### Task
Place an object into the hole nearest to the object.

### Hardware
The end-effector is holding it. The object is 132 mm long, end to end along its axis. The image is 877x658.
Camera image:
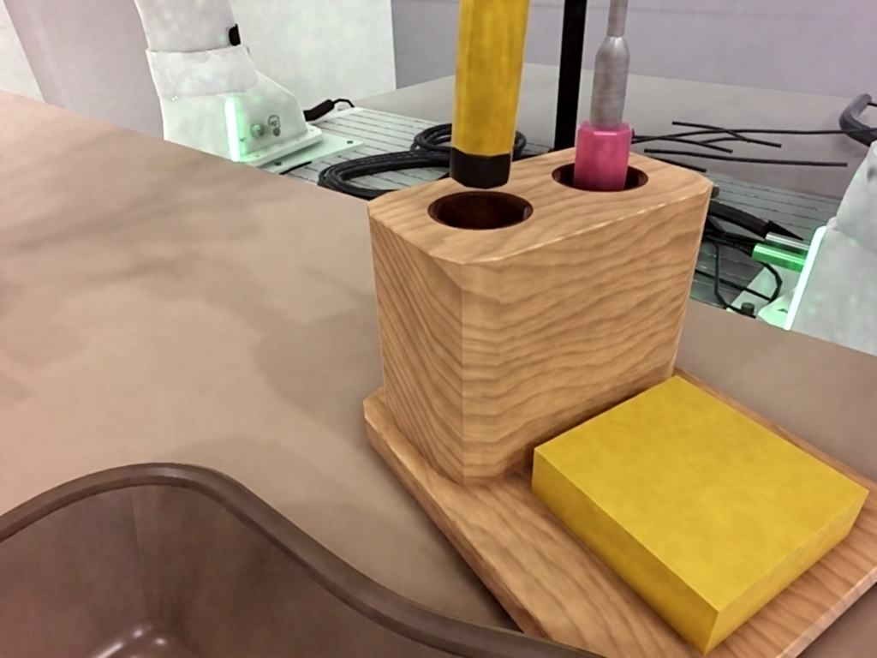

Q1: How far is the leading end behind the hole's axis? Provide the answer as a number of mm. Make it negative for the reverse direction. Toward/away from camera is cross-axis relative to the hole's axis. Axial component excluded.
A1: -0.1
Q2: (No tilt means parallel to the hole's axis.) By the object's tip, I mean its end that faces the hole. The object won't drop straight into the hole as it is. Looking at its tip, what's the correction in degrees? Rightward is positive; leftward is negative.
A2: +5°
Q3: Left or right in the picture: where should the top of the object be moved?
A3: Left
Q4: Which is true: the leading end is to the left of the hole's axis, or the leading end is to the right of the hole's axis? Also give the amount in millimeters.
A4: Left, 0.2 mm
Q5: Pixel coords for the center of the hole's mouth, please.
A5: (480, 209)
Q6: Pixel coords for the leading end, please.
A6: (479, 179)
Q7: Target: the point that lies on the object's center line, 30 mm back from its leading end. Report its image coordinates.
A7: (492, 33)
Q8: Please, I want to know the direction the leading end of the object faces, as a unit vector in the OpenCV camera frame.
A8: [-0.05, 0.83, 0.56]
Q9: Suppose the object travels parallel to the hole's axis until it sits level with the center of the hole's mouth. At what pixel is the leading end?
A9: (479, 209)
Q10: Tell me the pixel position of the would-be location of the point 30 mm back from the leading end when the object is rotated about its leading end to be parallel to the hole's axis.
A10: (480, 32)
